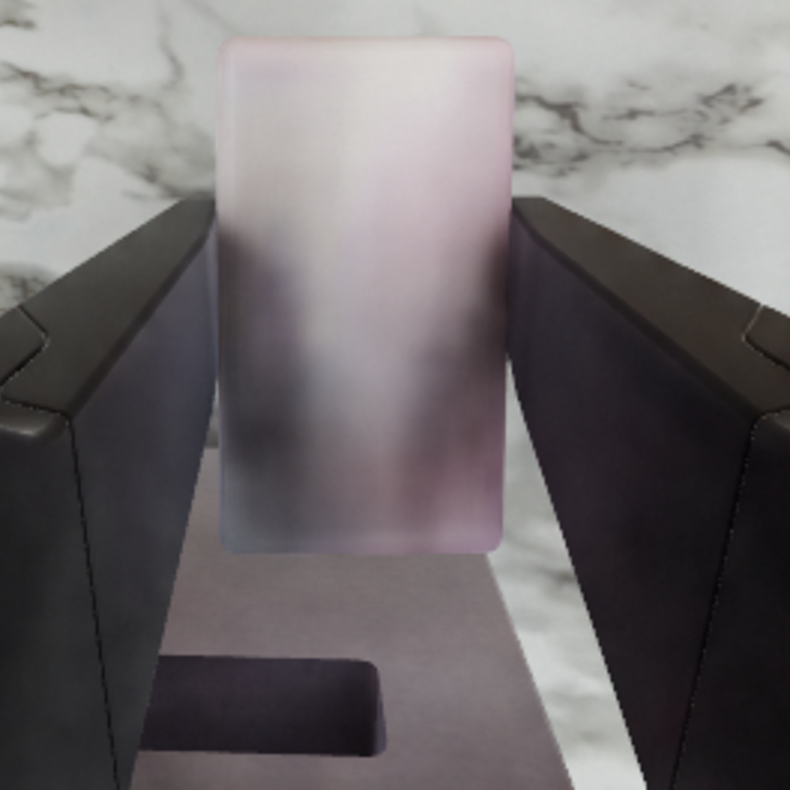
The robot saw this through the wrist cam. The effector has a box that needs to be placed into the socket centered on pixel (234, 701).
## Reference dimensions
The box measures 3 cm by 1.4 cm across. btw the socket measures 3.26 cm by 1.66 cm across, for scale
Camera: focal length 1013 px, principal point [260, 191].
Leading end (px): [356, 531]
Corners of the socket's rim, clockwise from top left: [102, 653], [377, 660], [389, 757], [71, 748]
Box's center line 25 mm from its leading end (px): [358, 309]
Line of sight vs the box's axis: 66°
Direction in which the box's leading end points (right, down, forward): [0.00, 0.99, 0.10]
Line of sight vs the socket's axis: 55°
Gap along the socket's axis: 18.4 mm
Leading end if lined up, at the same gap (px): [234, 544]
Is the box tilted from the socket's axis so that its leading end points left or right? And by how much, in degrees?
0°
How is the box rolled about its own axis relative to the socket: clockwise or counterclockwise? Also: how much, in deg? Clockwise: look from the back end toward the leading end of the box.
Counterclockwise, 2°
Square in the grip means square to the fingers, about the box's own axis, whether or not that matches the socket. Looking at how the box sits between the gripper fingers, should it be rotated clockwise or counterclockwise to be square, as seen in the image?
Clockwise
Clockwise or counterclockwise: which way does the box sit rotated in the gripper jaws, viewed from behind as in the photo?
Counterclockwise
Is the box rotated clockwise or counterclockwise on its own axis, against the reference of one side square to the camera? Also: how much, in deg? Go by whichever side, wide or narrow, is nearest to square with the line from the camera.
Counterclockwise, 6°
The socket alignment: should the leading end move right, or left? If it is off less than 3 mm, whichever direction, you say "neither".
Left
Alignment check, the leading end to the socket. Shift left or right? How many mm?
Left, 13.3 mm
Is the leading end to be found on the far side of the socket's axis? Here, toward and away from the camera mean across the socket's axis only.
Yes
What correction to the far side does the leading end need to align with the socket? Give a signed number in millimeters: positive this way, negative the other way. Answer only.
-3.6
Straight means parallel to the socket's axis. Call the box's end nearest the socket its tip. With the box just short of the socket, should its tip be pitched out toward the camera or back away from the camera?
Back away from the camera
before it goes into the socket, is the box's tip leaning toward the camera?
yes
